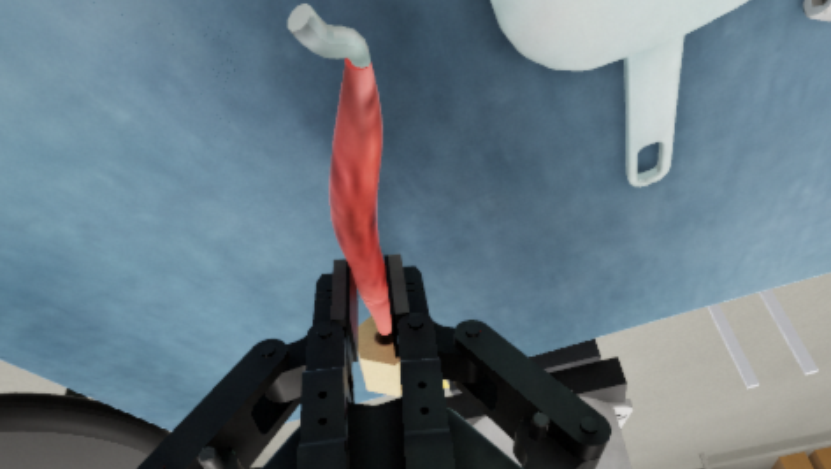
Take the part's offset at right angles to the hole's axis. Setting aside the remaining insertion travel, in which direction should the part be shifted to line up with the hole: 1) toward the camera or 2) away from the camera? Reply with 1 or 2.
1

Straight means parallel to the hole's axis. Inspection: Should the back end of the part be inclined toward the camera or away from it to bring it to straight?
The back end should be inclined 15.7° away from the camera.
